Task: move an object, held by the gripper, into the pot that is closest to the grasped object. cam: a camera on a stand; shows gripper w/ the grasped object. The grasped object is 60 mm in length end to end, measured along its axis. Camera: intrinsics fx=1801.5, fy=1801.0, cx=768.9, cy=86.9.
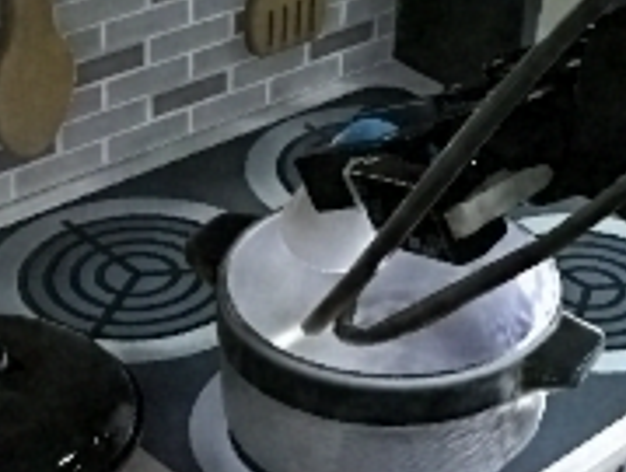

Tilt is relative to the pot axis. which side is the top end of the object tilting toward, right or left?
right
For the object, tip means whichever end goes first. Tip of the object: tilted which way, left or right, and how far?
20.5° to the left
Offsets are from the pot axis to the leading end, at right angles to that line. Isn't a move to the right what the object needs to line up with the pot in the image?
Yes
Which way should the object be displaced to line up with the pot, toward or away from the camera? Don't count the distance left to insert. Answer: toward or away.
toward
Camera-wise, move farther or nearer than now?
Nearer
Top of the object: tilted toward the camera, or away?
Toward
